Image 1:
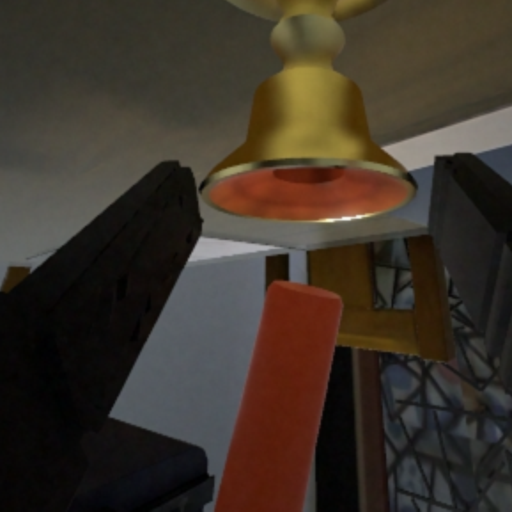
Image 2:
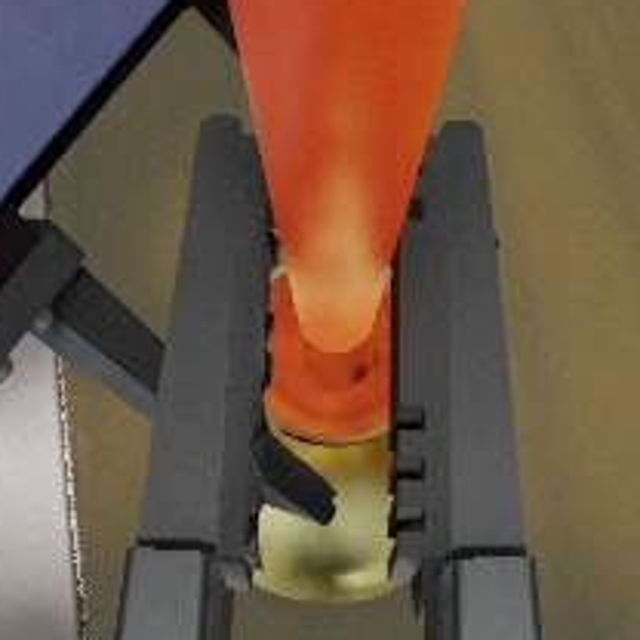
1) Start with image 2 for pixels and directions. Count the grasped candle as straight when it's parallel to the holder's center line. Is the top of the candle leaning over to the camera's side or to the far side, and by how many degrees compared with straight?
To the camera's side, 16 degrees.
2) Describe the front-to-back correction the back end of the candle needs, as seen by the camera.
Leaning away from the camera
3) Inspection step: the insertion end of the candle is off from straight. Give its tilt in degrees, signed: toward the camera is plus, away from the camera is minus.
-16°
